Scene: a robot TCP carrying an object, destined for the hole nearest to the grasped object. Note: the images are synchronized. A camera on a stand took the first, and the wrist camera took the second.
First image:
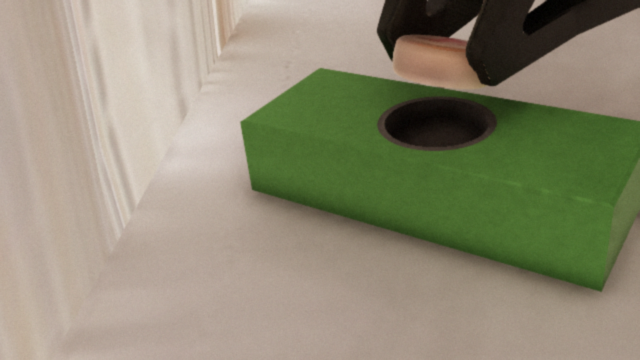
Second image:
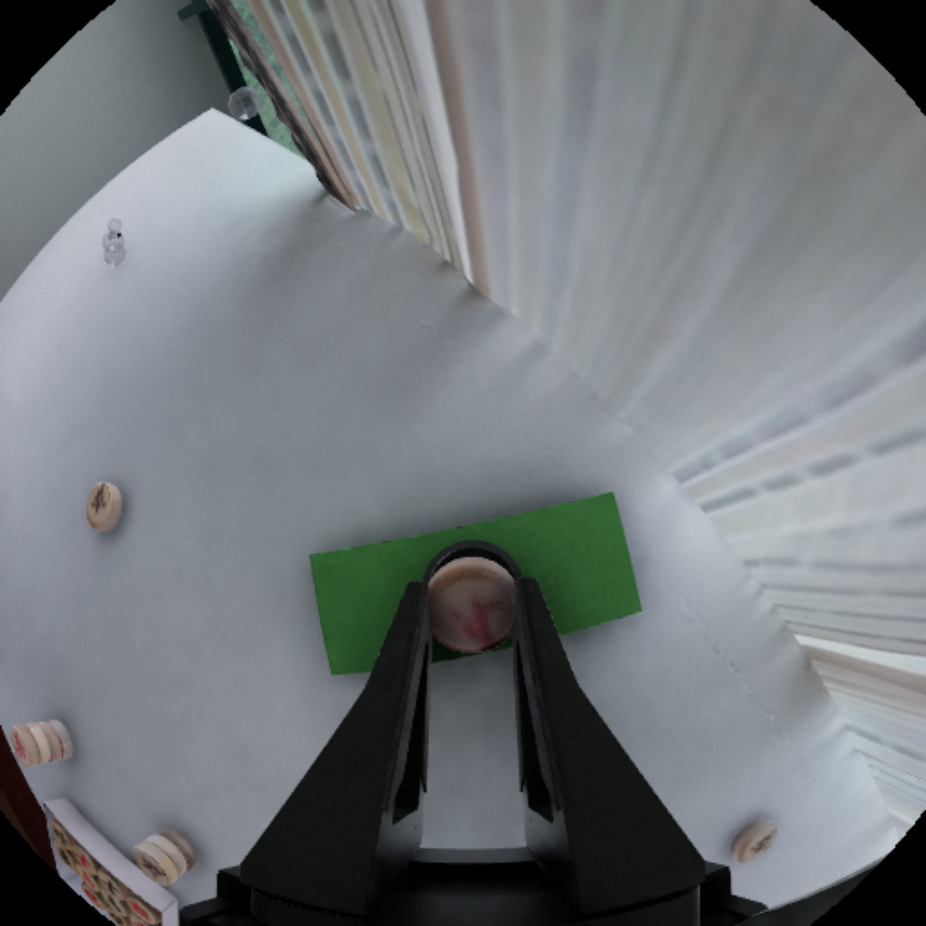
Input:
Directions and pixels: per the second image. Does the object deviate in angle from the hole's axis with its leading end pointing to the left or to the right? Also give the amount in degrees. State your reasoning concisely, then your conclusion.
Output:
Leading end at (472, 599)
10 mm back along its center line: (472, 612)
If it were straight, that would be at (471, 601)
The difference has a component of 0.3 px to the right
At about 3.85 px/mm, that's 0.3 / 3.85 = 0.1 mm
Its rear end leans asin(0.1 / 10) = 1° that way, so its leading end points to the left
Answer: 1 deg left

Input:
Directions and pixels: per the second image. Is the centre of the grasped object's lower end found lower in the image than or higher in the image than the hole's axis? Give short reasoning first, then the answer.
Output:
Leading end at (472, 599), hole at (472, 590)
Gap along the axis ≈ 11.9 mm
Pushed straight in, it lands at (472, 596)
Its miss has a component of 5.9 px toward the bottom of the picture
Scale that way ≈ 3.12 px/mm
Offset = 5.9 / 3.12 = 1.9 mm
Answer: Lower

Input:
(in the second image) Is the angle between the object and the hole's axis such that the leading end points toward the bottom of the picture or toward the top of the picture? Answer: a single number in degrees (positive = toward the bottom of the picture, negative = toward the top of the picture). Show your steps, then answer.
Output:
Leading end at (472, 599)
10 mm back along its center line: (472, 612)
If it were straight, that would be at (471, 601)
The difference has a component of 11.1 px toward the bottom of the picture
At about 3.75 px/mm, that's 11.1 / 3.75 = 3.0 mm
Its rear end leans asin(3.0 / 10) = 17° that way, so its leading end points toward the top of the picture
Answer: -17
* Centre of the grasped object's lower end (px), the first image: (440, 79)
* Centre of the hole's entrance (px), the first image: (436, 121)
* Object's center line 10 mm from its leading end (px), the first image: (446, 42)
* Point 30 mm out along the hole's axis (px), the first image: (435, 16)
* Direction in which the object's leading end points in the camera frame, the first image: [-0.11, 0.94, 0.33]
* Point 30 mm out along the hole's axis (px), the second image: (471, 596)
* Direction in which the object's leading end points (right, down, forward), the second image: [0.03, -0.03, 1.00]
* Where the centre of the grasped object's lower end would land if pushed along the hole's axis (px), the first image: (440, 119)
